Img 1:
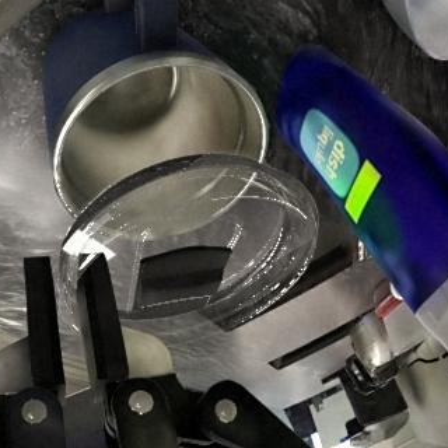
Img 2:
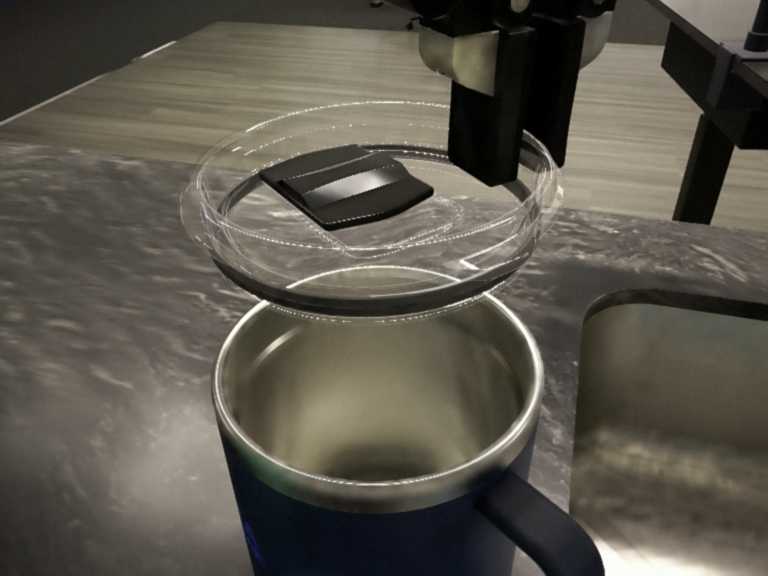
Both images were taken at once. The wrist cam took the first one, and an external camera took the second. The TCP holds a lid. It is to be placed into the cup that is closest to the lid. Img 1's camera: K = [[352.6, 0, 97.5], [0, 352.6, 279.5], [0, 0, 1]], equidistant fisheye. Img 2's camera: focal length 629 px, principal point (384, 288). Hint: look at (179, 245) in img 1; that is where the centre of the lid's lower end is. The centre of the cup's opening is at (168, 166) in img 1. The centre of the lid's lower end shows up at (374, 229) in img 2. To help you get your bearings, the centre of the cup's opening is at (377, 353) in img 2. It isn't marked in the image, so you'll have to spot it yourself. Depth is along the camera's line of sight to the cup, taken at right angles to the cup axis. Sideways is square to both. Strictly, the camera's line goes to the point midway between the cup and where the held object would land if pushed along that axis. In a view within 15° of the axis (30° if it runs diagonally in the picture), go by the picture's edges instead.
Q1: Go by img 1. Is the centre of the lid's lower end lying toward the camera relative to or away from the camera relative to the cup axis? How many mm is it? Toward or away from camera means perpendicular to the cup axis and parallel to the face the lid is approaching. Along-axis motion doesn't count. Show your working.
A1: Img 1: leading end at (179, 245), cup at (168, 166)
Img 2: leading end at (374, 229), cup at (377, 353)
Let g be the gap along the axis, d the offset away from img 1's camera, and s the offset to the right in img 1
s ≈ -8.0 mm
In img 1 it looks 25.6 mm out along the axis: 0.66 g + 0.75 d + 0.03 s = 25.6
In img 2 it looks 0.2 mm across the axis (right is positive): -0.85 d - 0.53 s = 0.2
Solving: g = 33.8 mm, d = 4.8 mm
Final answer: 4.8 mm away
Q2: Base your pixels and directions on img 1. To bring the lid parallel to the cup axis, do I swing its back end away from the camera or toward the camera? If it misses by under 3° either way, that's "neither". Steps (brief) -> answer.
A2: If it were straight, the lid would be seen about 54° from end-on
It's seen about 55° from end-on
Its back end leans 55 - 54 = 1° away from the camera, so its leading end points toward the camera
Final answer: neither
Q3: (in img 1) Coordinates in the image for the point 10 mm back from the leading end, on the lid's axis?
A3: (188, 269)
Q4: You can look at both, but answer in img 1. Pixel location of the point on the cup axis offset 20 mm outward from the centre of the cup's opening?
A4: (184, 200)
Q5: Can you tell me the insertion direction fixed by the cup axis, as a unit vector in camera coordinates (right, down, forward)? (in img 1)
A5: [-0.16, -0.81, 0.57]
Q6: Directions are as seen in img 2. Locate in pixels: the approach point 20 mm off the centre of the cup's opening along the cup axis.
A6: (375, 294)
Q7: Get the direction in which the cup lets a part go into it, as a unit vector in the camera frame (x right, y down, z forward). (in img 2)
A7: [0.02, 0.81, 0.58]
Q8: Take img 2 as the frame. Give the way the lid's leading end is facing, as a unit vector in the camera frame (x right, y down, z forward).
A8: [0.04, 0.82, 0.57]
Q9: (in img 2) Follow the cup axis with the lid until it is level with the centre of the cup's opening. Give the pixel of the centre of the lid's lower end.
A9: (377, 331)
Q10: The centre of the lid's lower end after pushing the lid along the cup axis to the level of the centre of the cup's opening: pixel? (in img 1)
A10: (153, 182)
